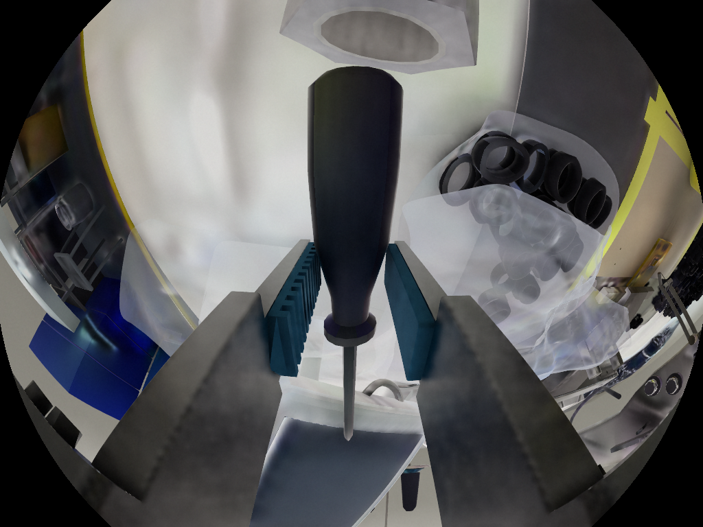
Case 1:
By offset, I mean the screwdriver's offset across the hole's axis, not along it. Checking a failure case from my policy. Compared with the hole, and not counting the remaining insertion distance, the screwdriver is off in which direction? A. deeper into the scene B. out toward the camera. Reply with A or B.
A
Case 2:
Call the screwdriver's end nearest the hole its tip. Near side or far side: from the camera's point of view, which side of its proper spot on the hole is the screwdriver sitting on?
Far side
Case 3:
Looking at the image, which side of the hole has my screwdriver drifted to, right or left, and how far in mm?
Left, 5 mm
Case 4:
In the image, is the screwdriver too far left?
Yes
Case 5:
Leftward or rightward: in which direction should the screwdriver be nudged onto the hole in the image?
Rightward
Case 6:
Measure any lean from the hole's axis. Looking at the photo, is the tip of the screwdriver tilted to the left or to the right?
To the left.
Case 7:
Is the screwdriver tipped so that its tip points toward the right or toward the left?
Its tip points toward the left.
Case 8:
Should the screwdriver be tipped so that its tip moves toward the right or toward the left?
Its tip should move toward the right.
